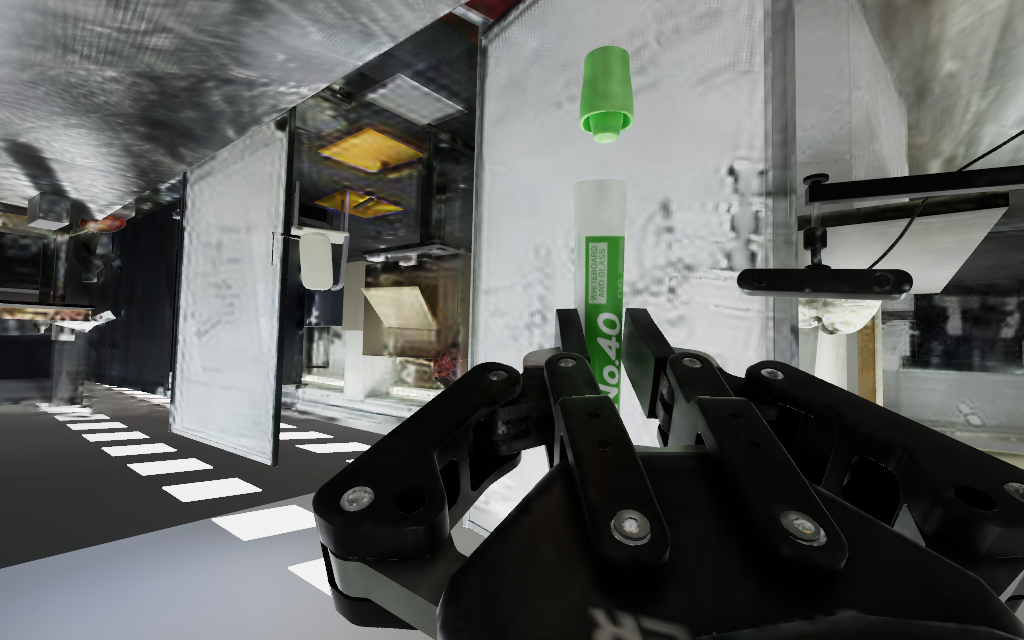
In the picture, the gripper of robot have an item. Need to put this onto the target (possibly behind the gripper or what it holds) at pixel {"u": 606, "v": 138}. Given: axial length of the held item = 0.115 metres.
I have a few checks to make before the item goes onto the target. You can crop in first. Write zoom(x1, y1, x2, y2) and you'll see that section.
zoom(500, 110, 690, 300)
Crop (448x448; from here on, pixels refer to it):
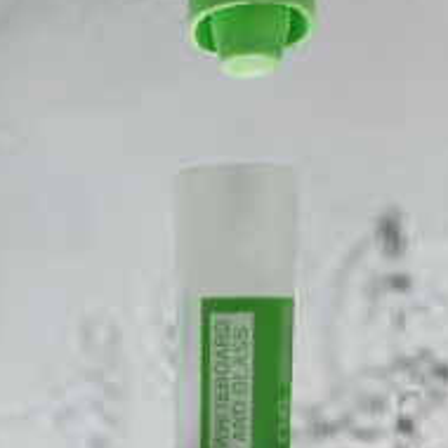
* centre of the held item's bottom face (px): (236, 172)
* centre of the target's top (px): (250, 66)
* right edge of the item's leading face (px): (301, 170)
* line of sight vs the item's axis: 81°
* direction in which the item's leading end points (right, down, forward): [-0.01, -0.99, -0.13]
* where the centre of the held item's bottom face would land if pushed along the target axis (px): (237, 67)
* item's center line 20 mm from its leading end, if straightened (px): (234, 308)

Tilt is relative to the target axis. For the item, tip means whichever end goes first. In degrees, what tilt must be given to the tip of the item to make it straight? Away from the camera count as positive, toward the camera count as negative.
+11°

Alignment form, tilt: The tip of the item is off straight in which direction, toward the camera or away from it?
The tip is off straight by 11° toward the camera.

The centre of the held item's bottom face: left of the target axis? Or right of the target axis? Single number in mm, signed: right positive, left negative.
-2

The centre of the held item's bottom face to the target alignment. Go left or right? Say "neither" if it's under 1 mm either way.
right
